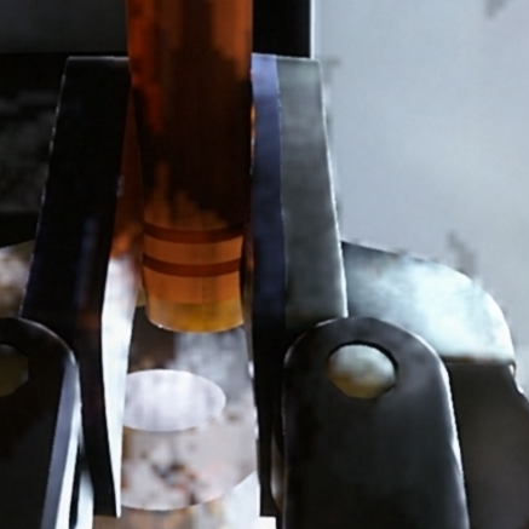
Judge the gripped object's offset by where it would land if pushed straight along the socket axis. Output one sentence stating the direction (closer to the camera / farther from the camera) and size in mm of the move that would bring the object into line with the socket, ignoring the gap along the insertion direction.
Move it 5 mm closer to the camera.
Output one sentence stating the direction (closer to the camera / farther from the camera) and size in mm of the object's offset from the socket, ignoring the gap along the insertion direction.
The object is 5 mm farther from the camera.
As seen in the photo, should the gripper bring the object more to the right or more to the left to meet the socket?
It should bring it more to the left.
